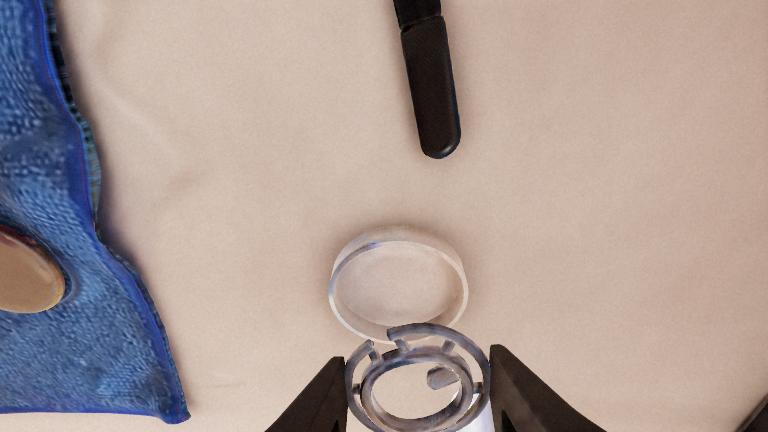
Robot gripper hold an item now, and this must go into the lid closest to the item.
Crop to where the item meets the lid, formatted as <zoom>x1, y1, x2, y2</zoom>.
<zoom>240, 32, 640, 432</zoom>
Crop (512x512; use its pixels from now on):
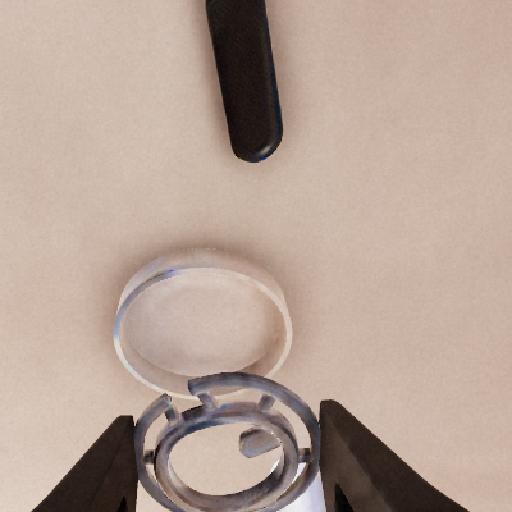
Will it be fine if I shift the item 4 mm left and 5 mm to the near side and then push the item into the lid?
No. That move goes the wrong way. Tilt the item's rear end 8 degrees to the far side, pivoting on its leading end. Move the item 4 mm left and 5 mm to the far side. Then guide it straight in.
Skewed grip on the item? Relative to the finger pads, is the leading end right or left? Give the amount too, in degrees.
0 degrees
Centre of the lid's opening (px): (202, 339)
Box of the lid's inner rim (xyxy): [119, 272, 286, 396]
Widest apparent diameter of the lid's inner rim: 167 px
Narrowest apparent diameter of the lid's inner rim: 123 px
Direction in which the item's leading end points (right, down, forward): [0.03, -0.42, 0.91]
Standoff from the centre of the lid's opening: 37 mm
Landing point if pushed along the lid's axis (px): (217, 324)
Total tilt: 8 degrees
